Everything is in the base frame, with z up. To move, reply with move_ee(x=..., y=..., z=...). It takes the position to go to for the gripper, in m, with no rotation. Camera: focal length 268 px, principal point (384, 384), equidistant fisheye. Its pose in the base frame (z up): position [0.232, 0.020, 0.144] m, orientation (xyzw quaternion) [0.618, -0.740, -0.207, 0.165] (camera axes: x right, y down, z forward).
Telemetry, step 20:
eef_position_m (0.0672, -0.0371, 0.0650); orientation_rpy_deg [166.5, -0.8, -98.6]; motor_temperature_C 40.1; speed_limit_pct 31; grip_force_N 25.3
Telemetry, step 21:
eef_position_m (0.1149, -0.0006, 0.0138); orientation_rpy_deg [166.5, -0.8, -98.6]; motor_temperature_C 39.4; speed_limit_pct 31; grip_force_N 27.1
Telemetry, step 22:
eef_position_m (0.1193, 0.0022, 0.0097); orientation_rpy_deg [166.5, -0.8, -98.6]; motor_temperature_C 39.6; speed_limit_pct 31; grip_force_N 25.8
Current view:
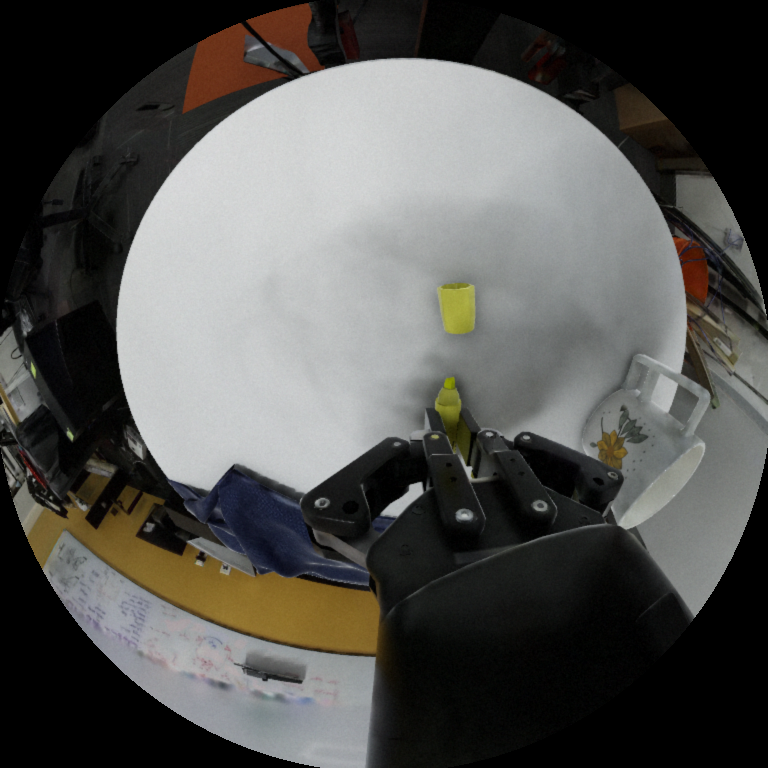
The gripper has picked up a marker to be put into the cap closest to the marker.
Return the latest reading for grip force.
25.8 N
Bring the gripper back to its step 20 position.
move_ee(x=0.0672, y=-0.0371, z=0.0650)
